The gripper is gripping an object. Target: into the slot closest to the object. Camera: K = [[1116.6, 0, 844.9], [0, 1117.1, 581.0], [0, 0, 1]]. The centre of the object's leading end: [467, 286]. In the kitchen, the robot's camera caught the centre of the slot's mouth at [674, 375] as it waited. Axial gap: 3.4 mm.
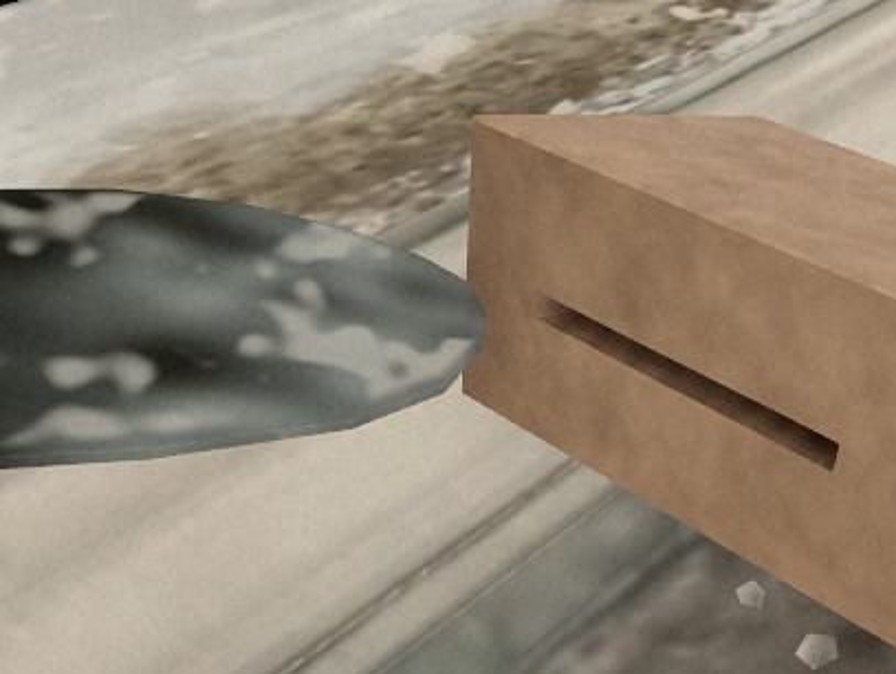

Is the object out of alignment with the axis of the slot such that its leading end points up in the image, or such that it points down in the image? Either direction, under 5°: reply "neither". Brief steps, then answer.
Leading end at [467, 286]
30 mm back along its center line: [202, 302]
If it were straight, that would be at [204, 321]
The difference has a component of 18.5 px up in the image
At about 11.23 px/mm, that's 18.5 / 11.23 = 1.6 mm
Its rear end leans asin(1.6 / 30) = 3° that way, so its leading end points down in the image
=> neither
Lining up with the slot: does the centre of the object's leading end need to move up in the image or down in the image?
Down
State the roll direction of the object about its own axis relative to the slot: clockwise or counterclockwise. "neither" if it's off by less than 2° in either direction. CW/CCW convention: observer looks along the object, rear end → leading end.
Clockwise
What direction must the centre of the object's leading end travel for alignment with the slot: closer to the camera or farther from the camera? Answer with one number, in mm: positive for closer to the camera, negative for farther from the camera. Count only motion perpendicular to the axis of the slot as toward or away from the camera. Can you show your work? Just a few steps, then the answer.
Leading end at [467, 286], slot at [674, 375]
Gap along the axis ≈ 3.4 mm
Pushed straight in, it lands at [491, 282]
Its miss has a component of 156.2 px farther from the camera
Scale that way ≈ 5.93 px/mm
Offset = 156.2 / 5.93 = 26.3 mm
=> 26.3
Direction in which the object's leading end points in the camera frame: [0.57, -0.26, 0.78]
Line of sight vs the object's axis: 53°
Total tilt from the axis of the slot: 3°
